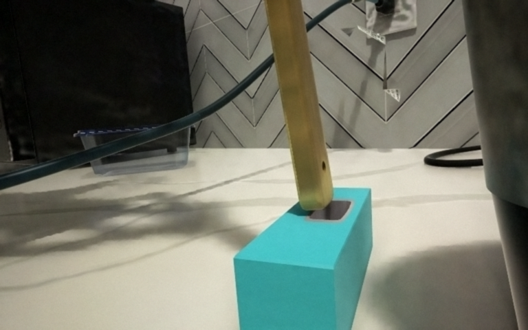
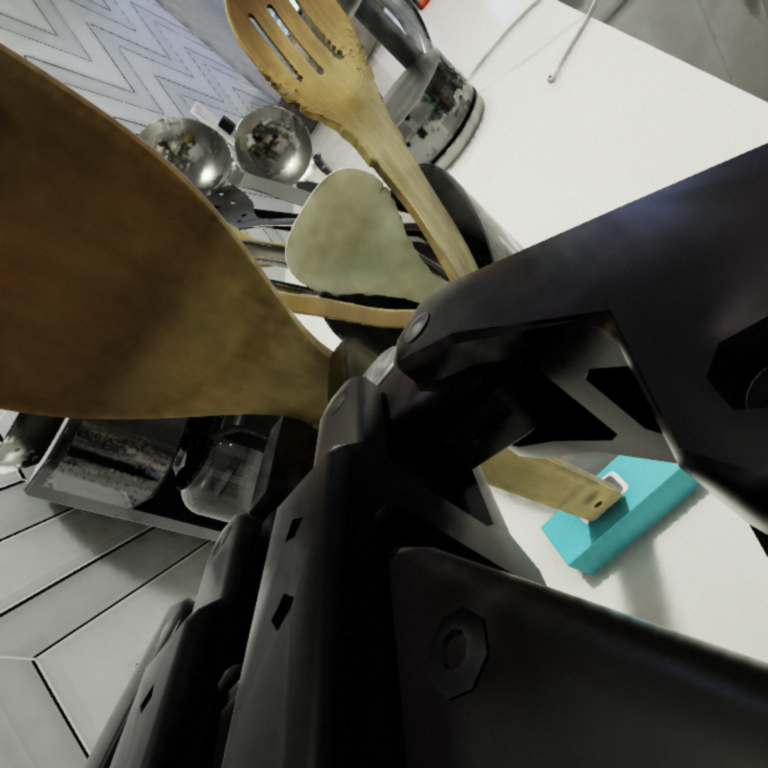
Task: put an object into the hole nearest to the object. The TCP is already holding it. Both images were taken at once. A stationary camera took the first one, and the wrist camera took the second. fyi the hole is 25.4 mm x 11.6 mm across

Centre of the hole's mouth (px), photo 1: (332, 209)
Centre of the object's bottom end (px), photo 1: (319, 205)
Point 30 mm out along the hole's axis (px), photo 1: (328, 128)
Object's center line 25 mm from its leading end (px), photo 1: (309, 140)
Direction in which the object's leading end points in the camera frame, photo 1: [0.17, 0.98, 0.08]
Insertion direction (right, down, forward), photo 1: [0.08, 0.99, 0.14]
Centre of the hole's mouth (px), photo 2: (599, 496)
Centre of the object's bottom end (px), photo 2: (603, 503)
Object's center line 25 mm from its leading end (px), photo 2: (583, 494)
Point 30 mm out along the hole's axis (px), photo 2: (571, 480)
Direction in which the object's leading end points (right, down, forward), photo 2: [0.71, 0.34, 0.62]
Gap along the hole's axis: 1.3 mm
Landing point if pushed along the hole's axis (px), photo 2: (604, 503)
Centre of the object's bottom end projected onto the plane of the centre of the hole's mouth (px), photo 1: (320, 208)
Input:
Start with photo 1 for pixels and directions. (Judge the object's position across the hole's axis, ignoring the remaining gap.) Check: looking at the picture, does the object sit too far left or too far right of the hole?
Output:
Too far left
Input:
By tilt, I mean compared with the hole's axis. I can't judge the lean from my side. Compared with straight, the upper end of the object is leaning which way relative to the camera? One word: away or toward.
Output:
away
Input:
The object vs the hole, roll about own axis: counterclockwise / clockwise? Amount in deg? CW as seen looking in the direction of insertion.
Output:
0°
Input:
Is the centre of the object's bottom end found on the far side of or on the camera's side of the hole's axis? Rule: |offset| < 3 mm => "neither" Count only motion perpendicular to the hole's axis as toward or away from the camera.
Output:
neither
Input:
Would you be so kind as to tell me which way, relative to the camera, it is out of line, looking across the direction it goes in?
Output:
Away from the camera
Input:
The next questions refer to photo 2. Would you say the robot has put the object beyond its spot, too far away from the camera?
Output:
No
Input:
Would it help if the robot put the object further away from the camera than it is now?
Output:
Yes
